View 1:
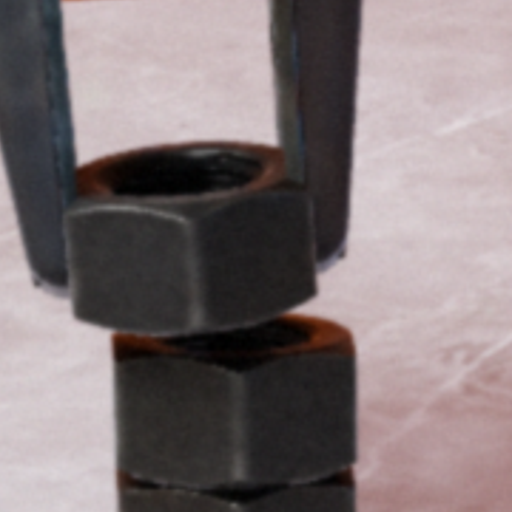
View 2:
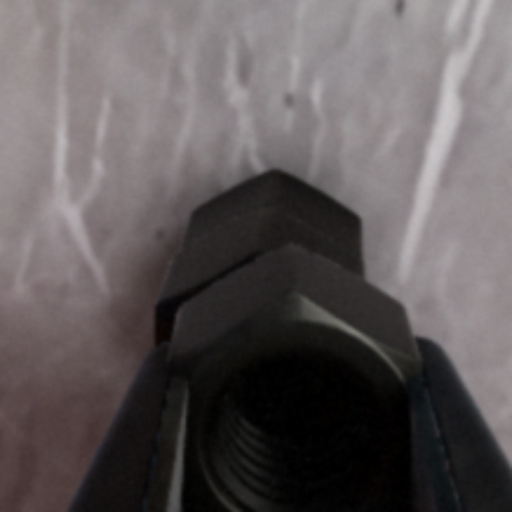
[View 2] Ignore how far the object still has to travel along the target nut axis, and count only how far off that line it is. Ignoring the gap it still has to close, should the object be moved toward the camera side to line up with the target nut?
No
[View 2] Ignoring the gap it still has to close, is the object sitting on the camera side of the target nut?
Yes
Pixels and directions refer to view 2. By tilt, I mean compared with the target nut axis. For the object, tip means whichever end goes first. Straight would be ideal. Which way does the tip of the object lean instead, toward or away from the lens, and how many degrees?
Away from the lens, 5.9°
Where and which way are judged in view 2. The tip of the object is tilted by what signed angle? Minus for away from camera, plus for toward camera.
-5.9°
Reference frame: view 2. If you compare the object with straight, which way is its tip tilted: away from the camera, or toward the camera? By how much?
Away from the camera, 5.9 degrees
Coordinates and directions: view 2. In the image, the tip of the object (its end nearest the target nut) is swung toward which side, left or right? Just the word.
left
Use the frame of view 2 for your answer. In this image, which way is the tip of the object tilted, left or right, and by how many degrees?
Left, 3.6 degrees
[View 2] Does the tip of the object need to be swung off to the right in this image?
Yes.
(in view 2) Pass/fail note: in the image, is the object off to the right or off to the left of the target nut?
Off to the right
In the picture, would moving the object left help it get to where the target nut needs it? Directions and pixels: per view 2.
Yes
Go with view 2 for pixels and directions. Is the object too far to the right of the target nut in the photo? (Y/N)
Y
